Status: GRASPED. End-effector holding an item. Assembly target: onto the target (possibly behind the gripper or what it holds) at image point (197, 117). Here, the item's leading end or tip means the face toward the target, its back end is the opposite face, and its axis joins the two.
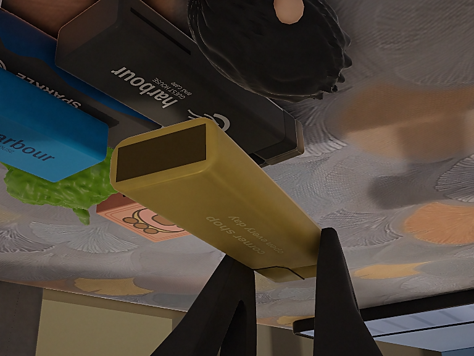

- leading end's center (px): (247, 198)
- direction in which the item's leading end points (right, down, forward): [-0.03, -0.90, 0.42]
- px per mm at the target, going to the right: 3.6
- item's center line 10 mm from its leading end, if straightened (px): (249, 235)
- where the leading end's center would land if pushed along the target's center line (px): (243, 104)
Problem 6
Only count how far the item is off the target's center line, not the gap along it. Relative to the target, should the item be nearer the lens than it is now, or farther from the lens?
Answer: Farther
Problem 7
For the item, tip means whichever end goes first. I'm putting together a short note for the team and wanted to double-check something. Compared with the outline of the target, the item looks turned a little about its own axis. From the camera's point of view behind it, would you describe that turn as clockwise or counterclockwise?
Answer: Clockwise
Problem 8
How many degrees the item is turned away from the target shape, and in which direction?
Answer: 12.3° clockwise
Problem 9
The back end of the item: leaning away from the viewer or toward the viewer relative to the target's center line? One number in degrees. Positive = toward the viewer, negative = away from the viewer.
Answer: -1.1
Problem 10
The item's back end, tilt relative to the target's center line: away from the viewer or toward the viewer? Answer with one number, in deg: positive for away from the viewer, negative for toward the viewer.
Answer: 1.1
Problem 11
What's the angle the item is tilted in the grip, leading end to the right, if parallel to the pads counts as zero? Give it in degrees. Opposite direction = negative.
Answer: -1.1
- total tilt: 1.1°
